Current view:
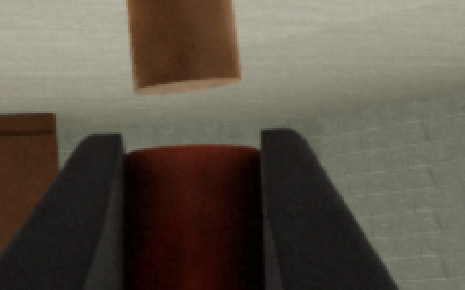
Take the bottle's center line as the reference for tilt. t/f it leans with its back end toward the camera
true

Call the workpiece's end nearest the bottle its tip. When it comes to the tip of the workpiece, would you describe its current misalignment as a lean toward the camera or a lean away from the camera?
Away

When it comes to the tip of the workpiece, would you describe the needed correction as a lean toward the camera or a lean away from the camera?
Toward

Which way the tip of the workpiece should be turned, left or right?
It should be turned to the left.
